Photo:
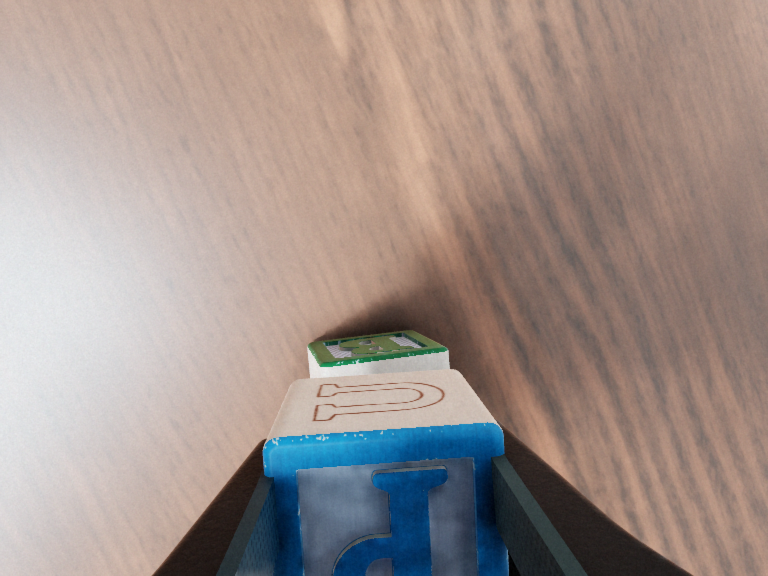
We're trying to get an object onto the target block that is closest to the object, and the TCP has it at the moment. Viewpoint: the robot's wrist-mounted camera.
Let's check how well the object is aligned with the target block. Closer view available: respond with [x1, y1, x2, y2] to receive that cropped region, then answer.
[210, 196, 590, 576]
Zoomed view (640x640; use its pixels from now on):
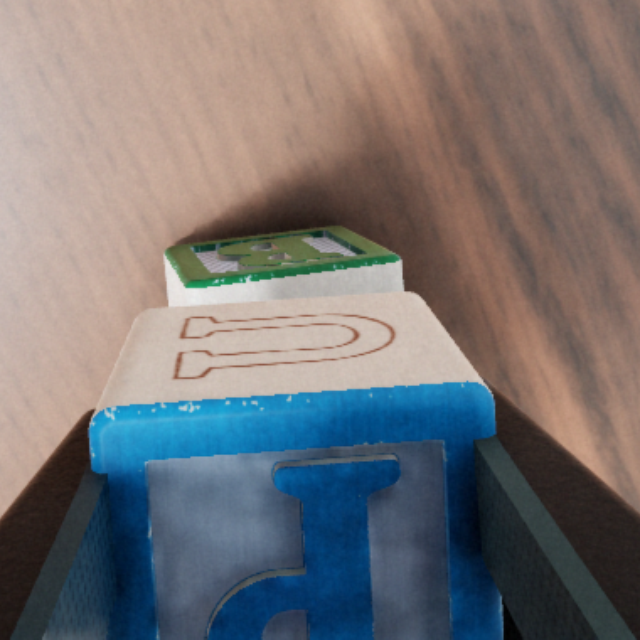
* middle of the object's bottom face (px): (287, 437)

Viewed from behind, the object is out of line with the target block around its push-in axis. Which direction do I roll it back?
Counterclockwise

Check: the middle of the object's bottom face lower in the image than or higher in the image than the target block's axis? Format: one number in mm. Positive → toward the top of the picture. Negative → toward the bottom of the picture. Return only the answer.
2.5
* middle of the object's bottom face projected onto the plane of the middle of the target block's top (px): (240, 364)

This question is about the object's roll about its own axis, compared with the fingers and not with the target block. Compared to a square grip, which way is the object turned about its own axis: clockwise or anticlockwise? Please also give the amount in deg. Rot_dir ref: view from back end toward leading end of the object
clockwise, 1 deg
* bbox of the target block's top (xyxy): [186, 253, 419, 507]
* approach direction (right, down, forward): [-0.23, -0.07, 0.97]
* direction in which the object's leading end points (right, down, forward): [-0.05, -0.10, 0.99]

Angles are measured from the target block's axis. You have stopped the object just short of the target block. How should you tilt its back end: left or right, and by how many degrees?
Right, 11°

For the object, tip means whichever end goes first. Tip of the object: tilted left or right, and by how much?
Right by 11°
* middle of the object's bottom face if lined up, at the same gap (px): (370, 453)

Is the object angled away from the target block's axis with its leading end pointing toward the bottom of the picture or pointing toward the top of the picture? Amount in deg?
up, 1 deg
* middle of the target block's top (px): (307, 378)
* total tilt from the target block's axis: 11 deg
